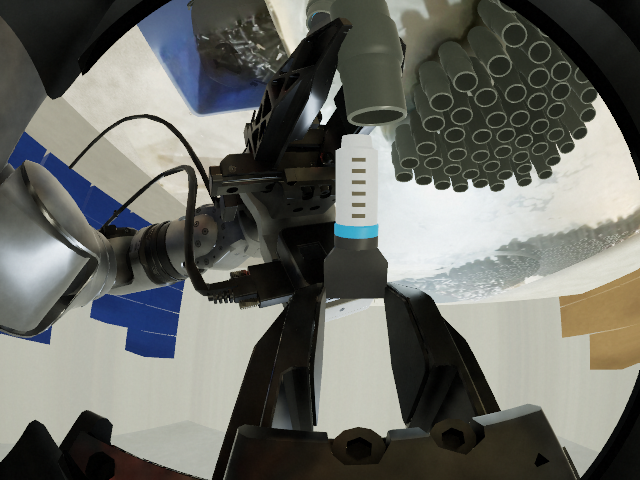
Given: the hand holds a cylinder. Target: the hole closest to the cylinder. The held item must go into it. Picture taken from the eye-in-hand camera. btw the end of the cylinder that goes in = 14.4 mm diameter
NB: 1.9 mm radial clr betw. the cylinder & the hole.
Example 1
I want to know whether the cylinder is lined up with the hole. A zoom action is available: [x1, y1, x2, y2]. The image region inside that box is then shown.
[250, 90, 450, 290]
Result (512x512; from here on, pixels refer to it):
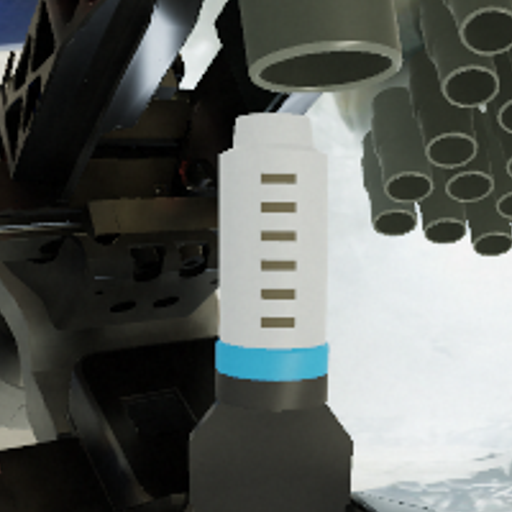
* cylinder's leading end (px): (273, 119)
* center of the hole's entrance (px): (326, 73)
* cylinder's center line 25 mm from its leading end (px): (273, 303)
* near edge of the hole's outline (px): (326, 52)
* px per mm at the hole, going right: 7.4
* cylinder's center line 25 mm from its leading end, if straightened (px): (292, 303)
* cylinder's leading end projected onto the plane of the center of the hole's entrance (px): (268, 78)
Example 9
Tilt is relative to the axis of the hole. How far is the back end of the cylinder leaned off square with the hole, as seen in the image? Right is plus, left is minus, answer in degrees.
-6.2°
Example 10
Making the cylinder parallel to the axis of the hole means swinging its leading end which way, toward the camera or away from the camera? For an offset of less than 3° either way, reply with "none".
away
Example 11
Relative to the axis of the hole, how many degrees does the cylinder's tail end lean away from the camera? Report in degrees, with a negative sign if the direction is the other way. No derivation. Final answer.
+4.3
